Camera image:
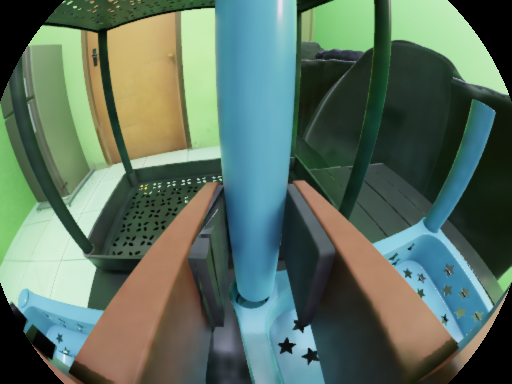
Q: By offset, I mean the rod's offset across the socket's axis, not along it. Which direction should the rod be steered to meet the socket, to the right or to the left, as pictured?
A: It should be steered to the left.

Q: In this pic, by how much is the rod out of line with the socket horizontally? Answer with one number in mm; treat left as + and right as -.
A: -2 mm

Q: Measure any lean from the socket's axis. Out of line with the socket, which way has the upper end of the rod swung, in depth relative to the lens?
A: Away from the lens

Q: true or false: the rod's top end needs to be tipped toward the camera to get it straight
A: true
